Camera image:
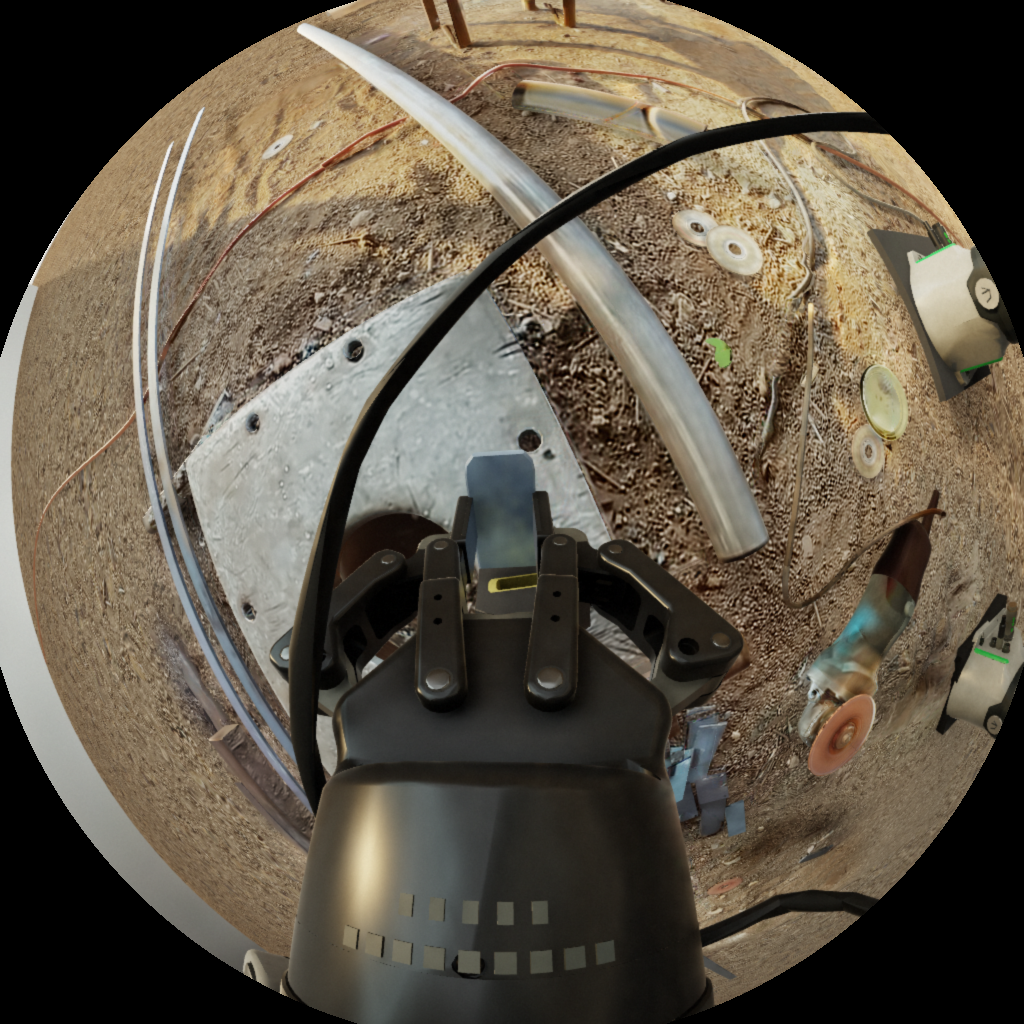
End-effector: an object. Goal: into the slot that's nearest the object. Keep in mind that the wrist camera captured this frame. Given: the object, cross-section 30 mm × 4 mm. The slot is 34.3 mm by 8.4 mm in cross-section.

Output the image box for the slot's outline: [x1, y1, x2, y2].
[496, 570, 564, 590]

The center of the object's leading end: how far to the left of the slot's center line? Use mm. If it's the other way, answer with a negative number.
+9.2

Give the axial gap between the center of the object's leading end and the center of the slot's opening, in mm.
5.7

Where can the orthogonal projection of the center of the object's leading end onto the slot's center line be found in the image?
(528, 572)

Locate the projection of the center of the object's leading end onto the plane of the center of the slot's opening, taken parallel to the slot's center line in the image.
(509, 573)

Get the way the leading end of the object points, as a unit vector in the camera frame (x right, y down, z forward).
[0.06, 0.82, 0.58]

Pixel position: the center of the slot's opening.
(529, 580)

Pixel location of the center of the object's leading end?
(508, 564)

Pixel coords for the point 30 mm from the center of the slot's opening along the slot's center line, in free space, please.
(520, 531)

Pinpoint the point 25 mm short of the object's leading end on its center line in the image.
(504, 526)

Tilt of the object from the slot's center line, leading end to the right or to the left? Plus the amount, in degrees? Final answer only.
6 deg left

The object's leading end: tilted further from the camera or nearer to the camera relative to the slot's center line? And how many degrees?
6 deg further

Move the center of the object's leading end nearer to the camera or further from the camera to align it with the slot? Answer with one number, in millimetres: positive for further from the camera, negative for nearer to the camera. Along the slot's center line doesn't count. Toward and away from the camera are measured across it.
-9.2

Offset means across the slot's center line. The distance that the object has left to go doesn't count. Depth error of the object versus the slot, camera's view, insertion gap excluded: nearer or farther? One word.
farther

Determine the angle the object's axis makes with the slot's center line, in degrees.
8
